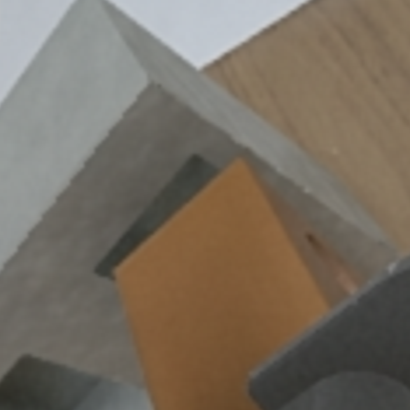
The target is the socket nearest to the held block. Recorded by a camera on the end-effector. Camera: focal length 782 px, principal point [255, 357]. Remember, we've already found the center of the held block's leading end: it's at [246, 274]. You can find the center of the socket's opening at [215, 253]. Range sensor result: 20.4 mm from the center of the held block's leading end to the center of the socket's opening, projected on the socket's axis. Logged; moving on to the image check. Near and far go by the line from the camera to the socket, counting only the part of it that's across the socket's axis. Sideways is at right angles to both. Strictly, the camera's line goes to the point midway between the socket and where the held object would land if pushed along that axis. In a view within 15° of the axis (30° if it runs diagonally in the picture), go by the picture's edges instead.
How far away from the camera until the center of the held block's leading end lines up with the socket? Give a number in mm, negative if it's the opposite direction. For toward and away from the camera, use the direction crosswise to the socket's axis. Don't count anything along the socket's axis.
9.4

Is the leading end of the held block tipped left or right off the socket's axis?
Right

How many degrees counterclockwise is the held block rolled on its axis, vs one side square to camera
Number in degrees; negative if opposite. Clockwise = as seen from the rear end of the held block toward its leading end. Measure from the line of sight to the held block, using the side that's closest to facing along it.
18.4

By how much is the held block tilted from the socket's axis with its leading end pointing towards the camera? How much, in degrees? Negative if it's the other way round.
-8.4

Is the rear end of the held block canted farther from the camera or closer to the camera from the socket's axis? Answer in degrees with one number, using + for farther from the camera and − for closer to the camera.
-8.4

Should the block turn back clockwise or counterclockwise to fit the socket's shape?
counterclockwise

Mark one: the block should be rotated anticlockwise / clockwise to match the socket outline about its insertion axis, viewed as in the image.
anticlockwise
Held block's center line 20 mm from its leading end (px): [272, 327]
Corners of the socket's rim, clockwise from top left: [193, 152], [324, 237], [232, 331], [91, 271]
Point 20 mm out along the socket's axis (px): [245, 303]
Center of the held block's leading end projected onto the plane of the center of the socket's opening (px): [214, 223]
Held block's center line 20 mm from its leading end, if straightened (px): [282, 331]
